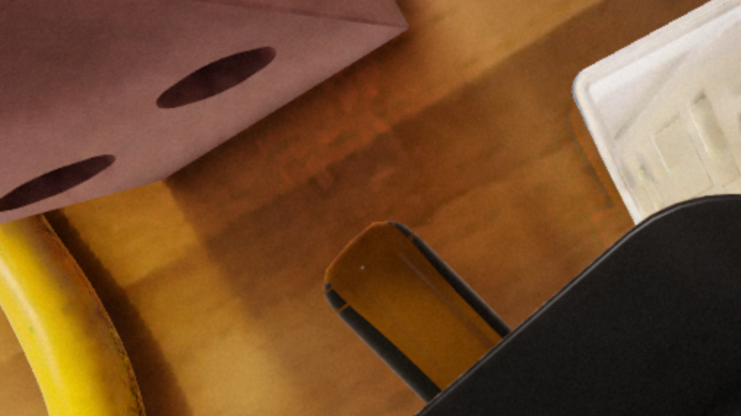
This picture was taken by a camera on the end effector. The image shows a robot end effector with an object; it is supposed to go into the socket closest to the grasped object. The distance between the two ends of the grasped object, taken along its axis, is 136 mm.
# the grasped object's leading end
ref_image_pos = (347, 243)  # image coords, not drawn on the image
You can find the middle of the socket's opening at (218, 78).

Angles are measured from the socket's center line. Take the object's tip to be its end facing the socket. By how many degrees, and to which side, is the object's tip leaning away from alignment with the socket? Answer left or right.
15.6 degrees, left
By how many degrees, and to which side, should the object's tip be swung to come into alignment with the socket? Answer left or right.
15.6 degrees, right
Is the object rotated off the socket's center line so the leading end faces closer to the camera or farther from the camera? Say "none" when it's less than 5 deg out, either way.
none
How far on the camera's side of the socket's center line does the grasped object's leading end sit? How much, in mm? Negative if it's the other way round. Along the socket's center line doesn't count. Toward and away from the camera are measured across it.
-2
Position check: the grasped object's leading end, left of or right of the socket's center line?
Right
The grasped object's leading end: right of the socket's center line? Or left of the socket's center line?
Right
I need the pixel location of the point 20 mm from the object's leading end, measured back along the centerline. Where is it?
(442, 338)
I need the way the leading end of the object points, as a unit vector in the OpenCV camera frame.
[-0.69, -0.72, -0.07]
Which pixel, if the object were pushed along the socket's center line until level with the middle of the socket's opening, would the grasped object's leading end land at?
(249, 66)
